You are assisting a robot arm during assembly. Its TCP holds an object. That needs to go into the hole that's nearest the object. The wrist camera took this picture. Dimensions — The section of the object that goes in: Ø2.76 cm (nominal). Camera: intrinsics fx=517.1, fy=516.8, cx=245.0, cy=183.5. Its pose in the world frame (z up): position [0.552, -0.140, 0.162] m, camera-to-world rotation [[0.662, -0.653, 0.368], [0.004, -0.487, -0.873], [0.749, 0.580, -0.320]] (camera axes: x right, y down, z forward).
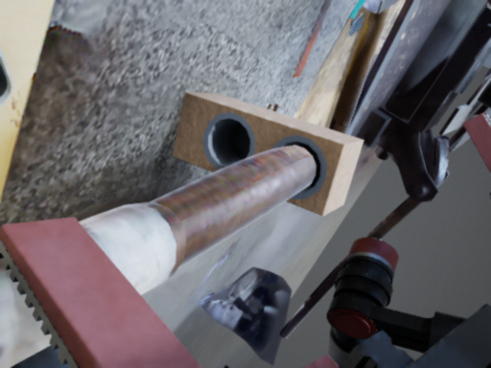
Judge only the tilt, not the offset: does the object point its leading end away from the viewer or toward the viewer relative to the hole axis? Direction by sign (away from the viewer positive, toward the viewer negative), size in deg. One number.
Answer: 0
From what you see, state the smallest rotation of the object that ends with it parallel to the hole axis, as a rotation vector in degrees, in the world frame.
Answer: [-2, -2, -2]
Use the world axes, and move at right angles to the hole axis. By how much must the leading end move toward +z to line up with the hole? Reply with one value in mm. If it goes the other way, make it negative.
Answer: 0.0
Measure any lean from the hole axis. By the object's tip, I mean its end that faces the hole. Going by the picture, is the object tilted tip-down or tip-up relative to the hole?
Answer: tip-up
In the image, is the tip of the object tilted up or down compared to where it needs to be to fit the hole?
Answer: up
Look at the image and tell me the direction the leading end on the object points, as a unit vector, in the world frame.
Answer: [0.75, -0.66, -0.06]
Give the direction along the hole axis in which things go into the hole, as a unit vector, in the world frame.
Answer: [0.73, -0.69, 0.00]
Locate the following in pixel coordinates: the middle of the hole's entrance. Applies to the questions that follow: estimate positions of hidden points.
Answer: [296, 167]
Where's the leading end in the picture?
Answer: [294, 167]
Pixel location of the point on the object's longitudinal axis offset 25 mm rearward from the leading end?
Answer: [276, 176]
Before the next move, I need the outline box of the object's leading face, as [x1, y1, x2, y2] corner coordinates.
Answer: [273, 144, 316, 190]
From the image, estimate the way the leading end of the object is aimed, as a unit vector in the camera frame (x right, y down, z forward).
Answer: [0.45, -0.20, 0.87]
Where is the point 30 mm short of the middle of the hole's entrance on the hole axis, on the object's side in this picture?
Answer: [272, 174]
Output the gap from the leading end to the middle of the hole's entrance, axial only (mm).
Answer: 2.3 mm
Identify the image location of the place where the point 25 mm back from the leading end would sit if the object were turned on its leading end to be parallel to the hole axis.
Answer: [275, 173]
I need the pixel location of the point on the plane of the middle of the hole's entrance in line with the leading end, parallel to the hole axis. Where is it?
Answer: [296, 167]
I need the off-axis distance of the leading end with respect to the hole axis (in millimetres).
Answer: 0.2 mm
